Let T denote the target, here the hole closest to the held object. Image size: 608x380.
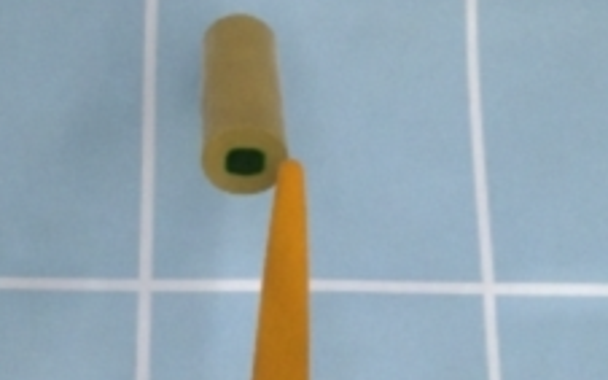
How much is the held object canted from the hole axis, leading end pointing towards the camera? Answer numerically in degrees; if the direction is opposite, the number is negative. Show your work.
If it were straight, the held object would be seen about 40° from end-on
It's seen about 43° from end-on
Its rear end leans 43 - 40 = 3° away from the camera, so its leading end points towards the camera
Answer: 3
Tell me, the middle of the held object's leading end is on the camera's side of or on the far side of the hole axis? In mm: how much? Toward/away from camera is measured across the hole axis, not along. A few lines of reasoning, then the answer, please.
Leading end at [291, 162], hole at [245, 162]
Gap along the axis ≈ 6.6 mm
Pushed straight in, it lands at [289, 138]
Its miss has a component of 20.0 px towards the camera
Scale that way ≈ 4.34 px/mm
Offset = 20.0 / 4.34 = 4.6 mm
Answer: 4.6 mm to the camera's side
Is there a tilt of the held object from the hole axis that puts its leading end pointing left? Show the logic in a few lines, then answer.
Leading end at [291, 162]
30 mm back along its center line: [284, 296]
If it were straight, that would be at [305, 289]
The difference has a component of 21.6 px left
At about 6.59 px/mm, that's 21.6 / 6.59 = 3.3 mm
Its rear end leans asin(3.3 / 30) = 6° that way, so its leading end points right
Answer: no
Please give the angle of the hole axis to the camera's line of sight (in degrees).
39
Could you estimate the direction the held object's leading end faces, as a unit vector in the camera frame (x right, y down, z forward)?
[0.06, -0.76, 0.65]
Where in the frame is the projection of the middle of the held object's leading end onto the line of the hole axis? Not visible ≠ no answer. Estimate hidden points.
[246, 186]
